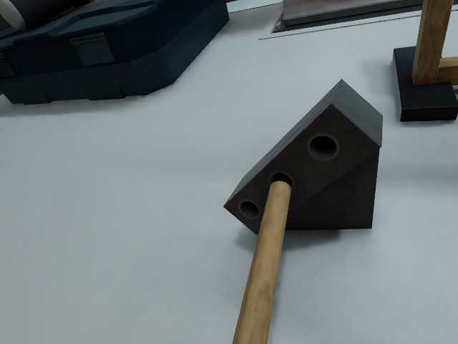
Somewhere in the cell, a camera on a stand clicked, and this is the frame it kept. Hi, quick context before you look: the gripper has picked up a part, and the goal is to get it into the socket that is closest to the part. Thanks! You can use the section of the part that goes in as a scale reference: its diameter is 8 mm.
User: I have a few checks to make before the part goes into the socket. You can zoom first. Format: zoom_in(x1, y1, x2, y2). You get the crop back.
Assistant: zoom_in(220, 160, 320, 260)
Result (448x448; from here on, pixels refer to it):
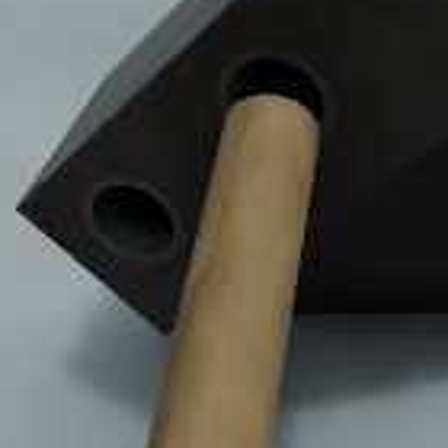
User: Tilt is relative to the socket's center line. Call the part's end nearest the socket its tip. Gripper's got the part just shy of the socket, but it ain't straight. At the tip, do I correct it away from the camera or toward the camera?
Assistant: Away
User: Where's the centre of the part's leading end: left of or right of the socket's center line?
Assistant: right
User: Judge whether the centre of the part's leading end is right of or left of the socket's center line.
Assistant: right
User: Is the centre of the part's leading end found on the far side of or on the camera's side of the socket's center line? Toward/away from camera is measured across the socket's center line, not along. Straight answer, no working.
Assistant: camera's side
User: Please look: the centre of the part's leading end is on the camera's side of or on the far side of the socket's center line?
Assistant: camera's side
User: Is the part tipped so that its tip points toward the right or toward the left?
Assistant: Its tip points toward the left.
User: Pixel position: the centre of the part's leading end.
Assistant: [273, 121]
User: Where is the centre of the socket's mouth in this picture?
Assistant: [275, 100]
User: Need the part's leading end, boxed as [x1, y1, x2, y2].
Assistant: [226, 85, 320, 156]
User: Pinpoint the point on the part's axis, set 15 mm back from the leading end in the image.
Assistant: [248, 248]
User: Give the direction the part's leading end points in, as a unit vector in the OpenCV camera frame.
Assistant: [0.26, -0.61, 0.74]
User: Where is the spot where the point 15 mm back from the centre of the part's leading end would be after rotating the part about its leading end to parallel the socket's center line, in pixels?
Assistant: [219, 231]
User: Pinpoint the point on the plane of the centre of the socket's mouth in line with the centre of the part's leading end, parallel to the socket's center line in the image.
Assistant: [288, 90]
